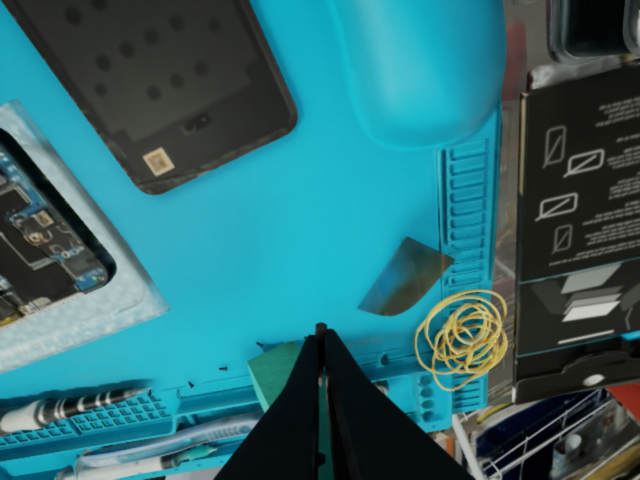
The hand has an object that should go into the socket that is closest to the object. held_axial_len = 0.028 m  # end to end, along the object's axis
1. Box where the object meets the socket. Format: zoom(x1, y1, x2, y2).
zoom(240, 250, 470, 480)
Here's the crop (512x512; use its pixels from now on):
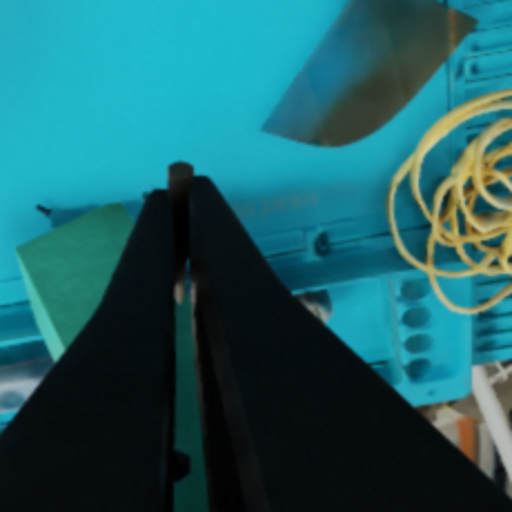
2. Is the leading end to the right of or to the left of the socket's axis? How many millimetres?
Right, 5.3 mm
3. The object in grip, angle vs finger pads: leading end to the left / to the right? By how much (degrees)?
Left, 1°
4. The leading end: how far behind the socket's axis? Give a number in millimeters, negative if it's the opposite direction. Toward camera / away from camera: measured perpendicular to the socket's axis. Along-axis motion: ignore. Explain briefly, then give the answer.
Leading end at (179, 302), socket at (176, 465)
Gap along the axis ≈ 32.9 mm
Pushed straight in, it lands at (200, 428)
Its miss has a component of 30.1 px away from the viewer
Scale that way ≈ 5.67 px/mm
Offset = 30.1 / 5.67 = 5.3 mm
So: 5.3
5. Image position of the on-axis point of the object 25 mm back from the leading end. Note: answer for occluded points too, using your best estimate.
(180, 182)
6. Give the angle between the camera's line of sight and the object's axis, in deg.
40°
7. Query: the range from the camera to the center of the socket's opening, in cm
15.4 cm
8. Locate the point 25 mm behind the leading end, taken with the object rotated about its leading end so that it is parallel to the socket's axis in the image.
(159, 183)
